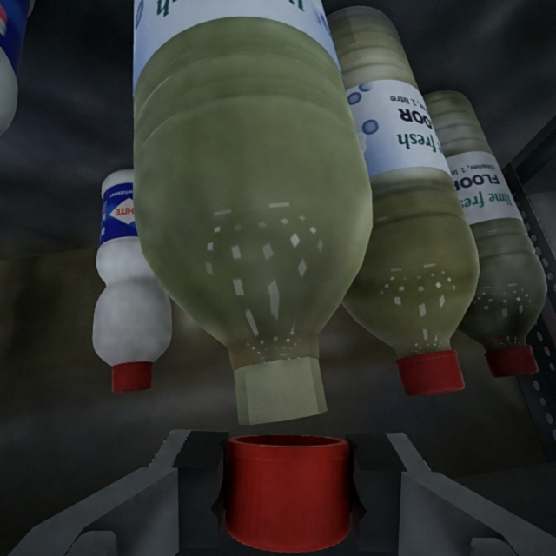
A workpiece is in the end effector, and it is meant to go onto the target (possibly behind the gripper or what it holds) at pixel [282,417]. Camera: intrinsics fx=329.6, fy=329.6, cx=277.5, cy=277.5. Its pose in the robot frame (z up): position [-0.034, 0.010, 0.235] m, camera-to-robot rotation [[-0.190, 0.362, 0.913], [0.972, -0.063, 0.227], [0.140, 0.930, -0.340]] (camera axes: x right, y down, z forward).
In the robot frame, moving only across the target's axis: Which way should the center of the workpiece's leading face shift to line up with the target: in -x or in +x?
+x

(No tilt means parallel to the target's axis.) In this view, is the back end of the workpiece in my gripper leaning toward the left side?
Yes

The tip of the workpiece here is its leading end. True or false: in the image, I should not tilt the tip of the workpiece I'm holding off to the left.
False

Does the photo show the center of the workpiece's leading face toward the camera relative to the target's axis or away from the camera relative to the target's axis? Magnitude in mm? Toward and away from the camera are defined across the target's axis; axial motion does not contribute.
Can't tell exactly from this view: probably between 24.0 mm toward and 3.0 mm toward. A closer look or another angle would help.

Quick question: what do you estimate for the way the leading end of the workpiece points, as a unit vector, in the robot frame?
[-0.01, 0.15, -0.99]

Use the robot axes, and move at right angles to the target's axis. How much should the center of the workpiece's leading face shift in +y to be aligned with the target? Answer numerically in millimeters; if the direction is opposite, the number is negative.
1.3

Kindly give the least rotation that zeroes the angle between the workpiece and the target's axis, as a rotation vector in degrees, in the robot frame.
[-9, -1, 0]

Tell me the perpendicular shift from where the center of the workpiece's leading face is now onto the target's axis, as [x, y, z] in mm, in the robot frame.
[8.9, 1.3, 0.0]

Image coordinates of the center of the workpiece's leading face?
(287, 439)

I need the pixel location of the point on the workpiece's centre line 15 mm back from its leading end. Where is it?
(287, 509)

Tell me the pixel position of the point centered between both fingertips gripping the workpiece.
(287, 454)

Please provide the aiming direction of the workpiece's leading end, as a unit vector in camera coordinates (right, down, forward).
[0.01, -0.93, 0.36]

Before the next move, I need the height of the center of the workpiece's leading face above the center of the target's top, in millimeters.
4.8 mm

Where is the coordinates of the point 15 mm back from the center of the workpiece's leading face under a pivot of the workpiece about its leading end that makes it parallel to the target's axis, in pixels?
(296, 508)

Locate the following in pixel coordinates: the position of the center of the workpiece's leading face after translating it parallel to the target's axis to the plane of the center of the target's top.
(284, 419)
